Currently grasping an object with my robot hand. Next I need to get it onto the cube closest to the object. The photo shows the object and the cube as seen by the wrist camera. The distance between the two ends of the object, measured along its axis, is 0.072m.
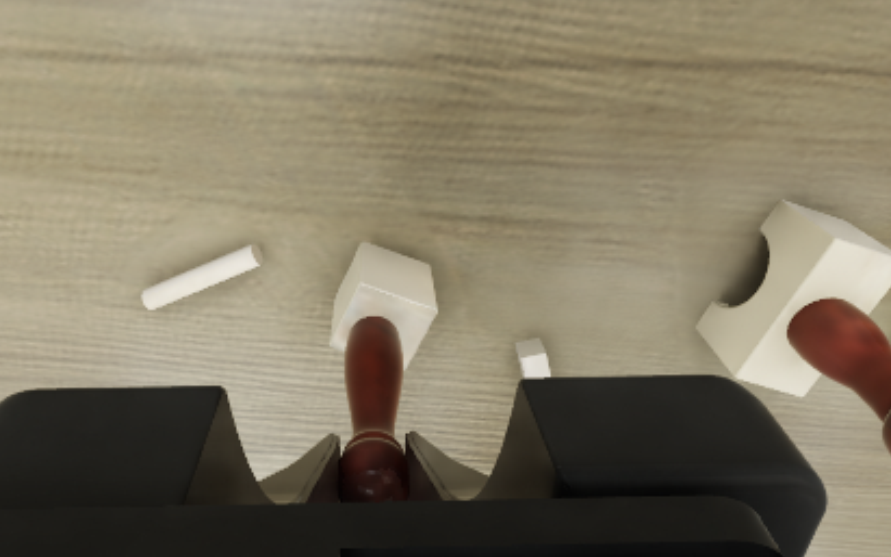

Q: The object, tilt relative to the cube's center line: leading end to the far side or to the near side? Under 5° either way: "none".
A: far side

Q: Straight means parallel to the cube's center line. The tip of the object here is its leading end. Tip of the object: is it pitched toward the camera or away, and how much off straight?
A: Away, 9°

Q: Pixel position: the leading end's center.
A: (373, 338)

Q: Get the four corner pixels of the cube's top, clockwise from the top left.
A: (360, 284), (439, 312), (404, 373), (328, 348)

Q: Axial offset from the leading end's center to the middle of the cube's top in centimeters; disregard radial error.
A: 0.32 cm

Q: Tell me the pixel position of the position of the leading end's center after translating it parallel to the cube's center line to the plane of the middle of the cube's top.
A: (373, 332)

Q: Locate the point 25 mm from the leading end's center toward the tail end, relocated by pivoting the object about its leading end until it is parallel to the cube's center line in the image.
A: (374, 392)
